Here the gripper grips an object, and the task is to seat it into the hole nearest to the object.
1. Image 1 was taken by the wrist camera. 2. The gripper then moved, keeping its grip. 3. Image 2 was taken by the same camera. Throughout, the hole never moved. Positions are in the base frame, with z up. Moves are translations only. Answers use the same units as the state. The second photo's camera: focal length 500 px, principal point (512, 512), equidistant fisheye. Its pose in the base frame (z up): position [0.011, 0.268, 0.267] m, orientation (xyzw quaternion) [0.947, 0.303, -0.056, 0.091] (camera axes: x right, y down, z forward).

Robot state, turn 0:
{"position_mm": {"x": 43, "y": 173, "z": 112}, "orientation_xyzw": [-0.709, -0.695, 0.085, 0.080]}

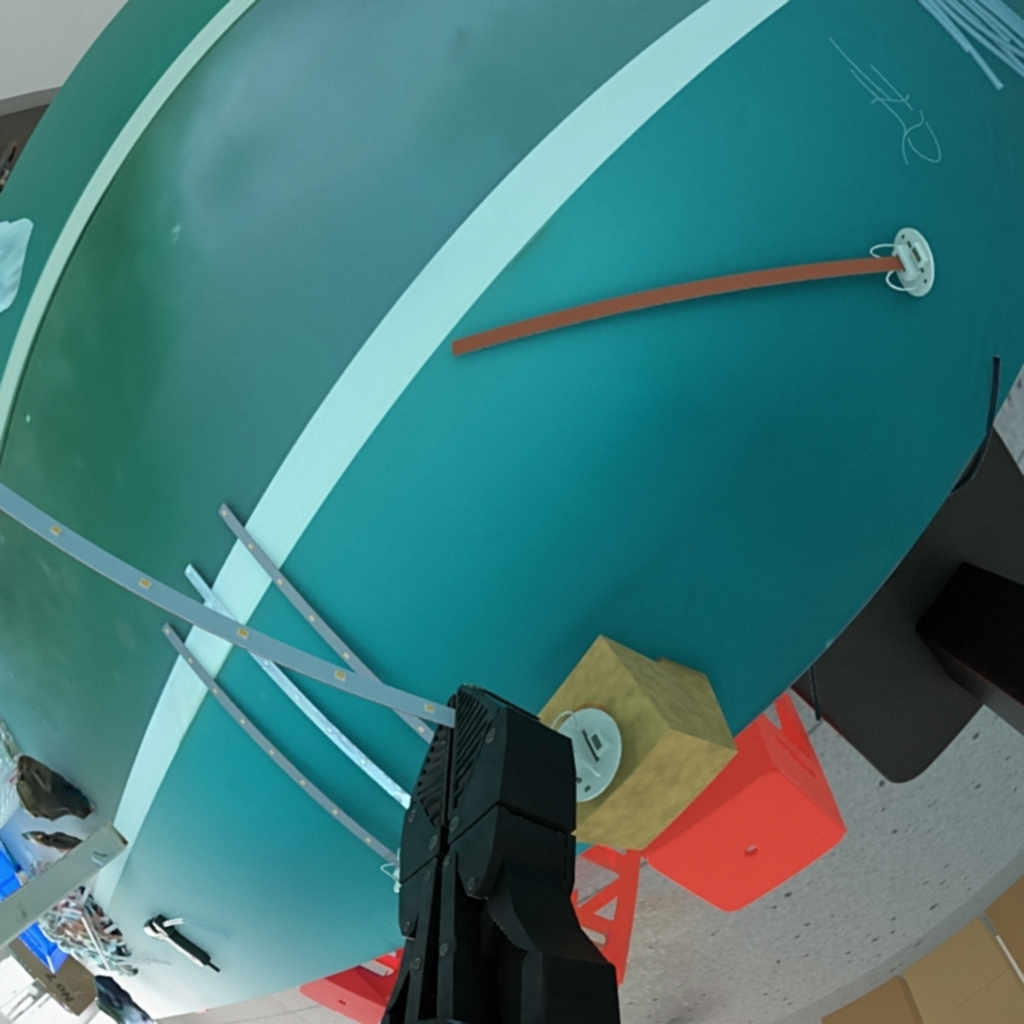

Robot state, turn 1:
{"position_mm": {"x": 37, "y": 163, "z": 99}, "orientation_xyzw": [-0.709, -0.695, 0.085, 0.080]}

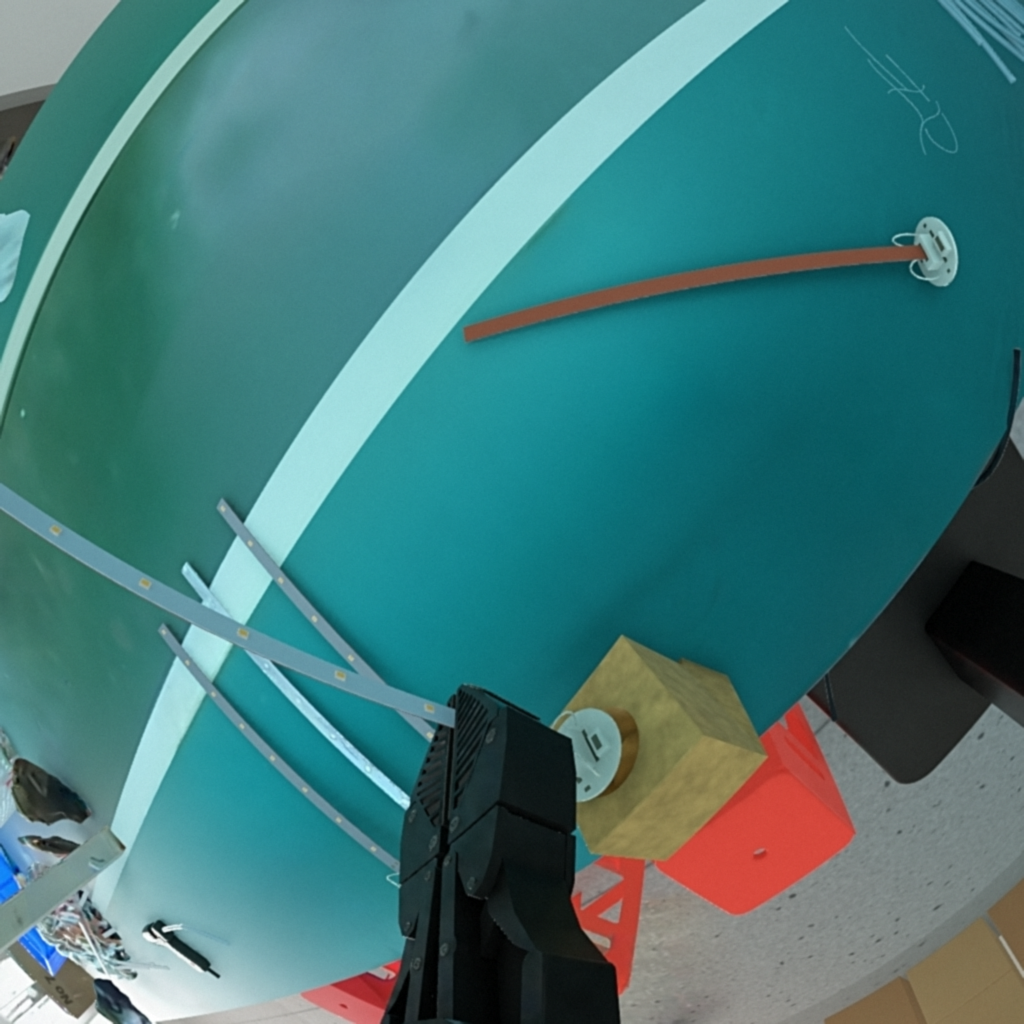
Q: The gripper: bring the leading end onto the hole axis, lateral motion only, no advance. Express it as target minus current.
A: {"x": -2, "y": 2, "z": -4}
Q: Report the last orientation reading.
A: [-0.709, -0.695, 0.085, 0.080]
